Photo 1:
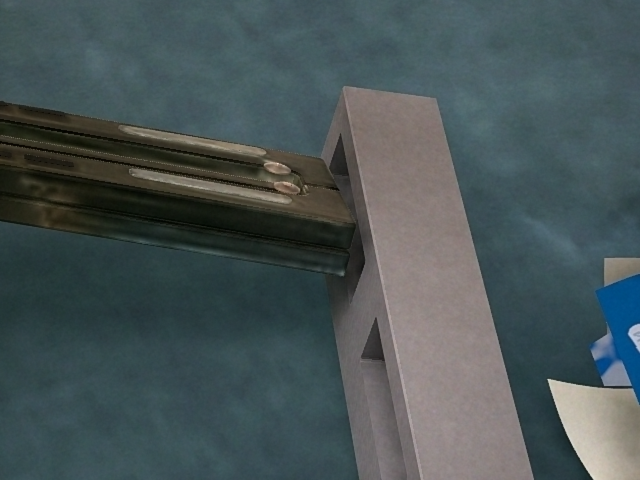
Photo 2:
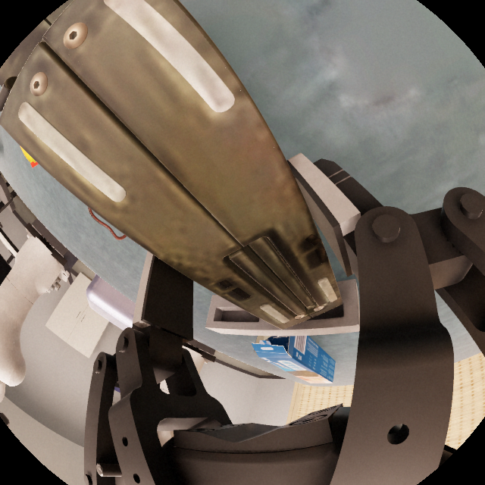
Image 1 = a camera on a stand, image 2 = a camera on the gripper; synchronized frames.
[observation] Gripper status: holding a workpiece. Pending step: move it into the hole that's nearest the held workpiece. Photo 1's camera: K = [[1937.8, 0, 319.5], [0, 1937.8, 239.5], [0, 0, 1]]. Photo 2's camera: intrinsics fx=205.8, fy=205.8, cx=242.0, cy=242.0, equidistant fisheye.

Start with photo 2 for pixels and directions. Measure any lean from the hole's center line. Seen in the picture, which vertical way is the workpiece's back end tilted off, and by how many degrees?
Down, 2.2°
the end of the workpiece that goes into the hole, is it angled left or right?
left
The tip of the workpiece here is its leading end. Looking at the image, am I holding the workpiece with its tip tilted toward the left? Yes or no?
Yes
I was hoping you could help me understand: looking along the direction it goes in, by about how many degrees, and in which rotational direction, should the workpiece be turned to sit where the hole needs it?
20.0° clockwise
